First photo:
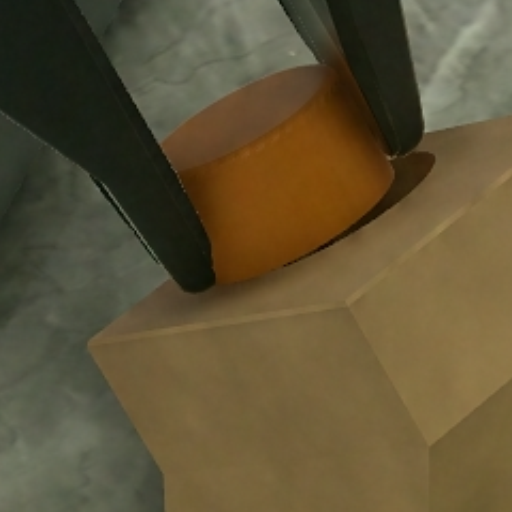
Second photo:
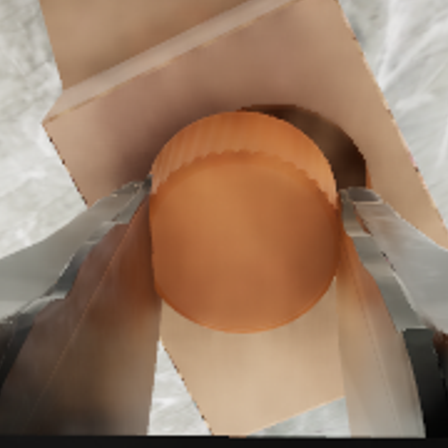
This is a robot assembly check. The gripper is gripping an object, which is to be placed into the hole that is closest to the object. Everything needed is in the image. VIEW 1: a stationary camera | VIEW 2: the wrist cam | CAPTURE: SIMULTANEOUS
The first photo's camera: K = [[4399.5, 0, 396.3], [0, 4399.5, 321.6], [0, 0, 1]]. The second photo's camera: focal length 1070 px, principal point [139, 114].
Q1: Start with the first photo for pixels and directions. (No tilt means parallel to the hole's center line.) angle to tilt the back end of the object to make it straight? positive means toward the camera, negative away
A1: -4°

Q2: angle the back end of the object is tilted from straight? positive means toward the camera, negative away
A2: +4°

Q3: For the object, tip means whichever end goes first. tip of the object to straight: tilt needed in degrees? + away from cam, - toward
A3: -4°

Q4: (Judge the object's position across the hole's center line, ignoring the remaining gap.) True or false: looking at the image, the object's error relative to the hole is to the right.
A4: False

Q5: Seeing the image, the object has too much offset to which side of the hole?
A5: The left

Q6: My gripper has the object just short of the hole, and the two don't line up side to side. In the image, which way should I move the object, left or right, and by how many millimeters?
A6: Right, 4.8 mm
